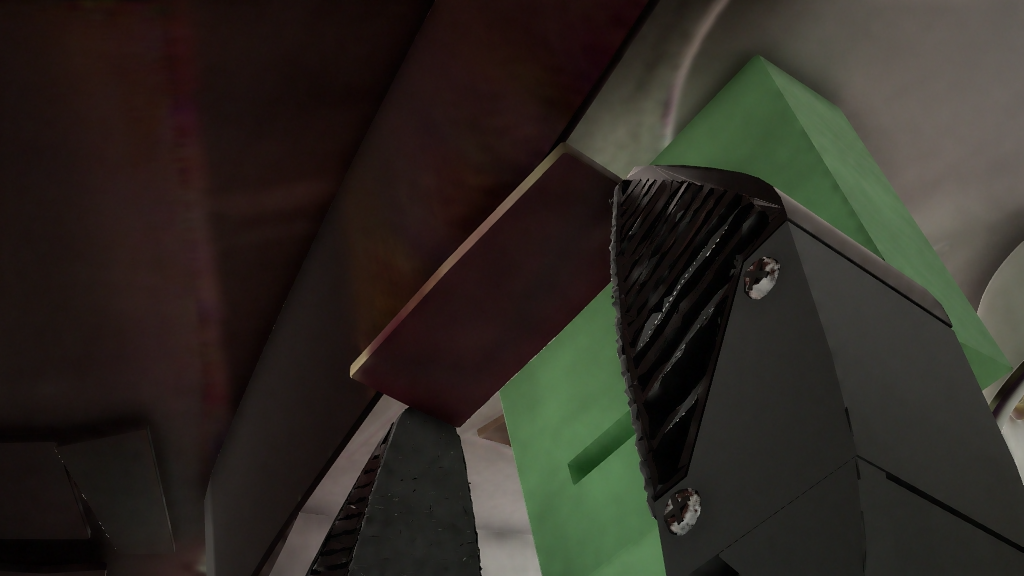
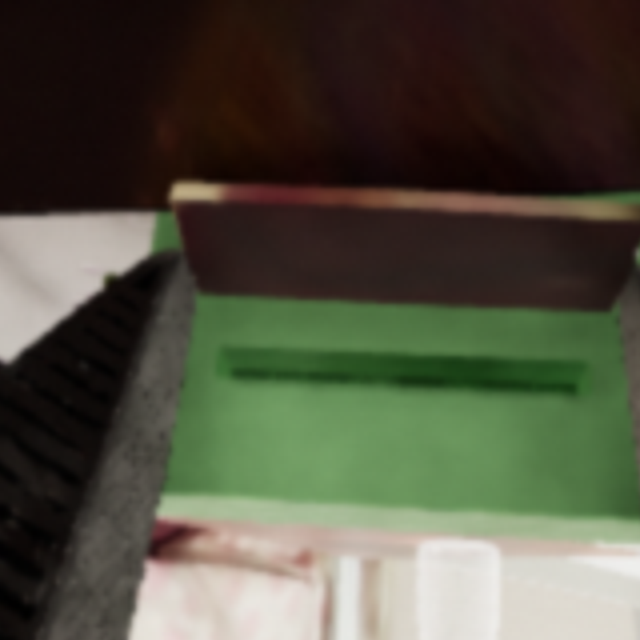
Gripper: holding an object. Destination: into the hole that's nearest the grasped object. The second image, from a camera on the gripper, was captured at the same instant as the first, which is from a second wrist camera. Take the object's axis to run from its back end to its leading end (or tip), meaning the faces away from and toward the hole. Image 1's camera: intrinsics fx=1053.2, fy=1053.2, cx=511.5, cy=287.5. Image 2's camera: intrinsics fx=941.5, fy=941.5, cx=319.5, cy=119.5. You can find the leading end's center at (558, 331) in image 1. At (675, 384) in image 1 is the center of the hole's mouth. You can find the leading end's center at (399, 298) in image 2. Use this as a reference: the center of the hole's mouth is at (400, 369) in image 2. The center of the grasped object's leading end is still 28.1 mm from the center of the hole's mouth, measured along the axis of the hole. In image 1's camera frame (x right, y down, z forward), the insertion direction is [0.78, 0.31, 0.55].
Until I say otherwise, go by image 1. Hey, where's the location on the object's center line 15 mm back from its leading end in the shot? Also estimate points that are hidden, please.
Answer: (488, 293)

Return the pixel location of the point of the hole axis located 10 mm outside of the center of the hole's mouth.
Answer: (637, 369)

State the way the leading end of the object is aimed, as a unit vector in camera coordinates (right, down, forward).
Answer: [0.79, 0.44, 0.43]

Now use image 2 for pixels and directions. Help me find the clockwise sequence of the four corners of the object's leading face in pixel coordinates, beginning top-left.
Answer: (201, 281), (606, 302), (608, 317), (198, 295)

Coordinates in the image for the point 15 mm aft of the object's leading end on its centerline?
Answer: (401, 240)

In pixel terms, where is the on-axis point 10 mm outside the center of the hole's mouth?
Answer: (399, 352)

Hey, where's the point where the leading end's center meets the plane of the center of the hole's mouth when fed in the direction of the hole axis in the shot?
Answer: (400, 356)

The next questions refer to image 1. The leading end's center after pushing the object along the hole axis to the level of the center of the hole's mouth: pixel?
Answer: (672, 374)

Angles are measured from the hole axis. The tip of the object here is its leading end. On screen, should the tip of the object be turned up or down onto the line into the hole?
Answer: up

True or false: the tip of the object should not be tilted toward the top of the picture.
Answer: False

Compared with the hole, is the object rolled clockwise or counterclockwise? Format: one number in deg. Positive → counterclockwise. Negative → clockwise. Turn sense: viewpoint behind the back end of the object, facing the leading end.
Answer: -1

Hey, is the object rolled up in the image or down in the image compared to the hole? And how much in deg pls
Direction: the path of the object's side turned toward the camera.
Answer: 1 degree down

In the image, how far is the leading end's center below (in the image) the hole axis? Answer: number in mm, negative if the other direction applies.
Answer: -1.5

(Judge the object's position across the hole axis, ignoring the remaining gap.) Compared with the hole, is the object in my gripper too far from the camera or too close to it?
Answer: It's too far from the camera.

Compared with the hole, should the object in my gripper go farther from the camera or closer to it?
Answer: It should go closer to the camera.

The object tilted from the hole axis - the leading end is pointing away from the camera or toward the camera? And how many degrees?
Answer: 7 degrees toward

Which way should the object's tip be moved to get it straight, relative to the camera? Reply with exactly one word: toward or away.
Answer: away
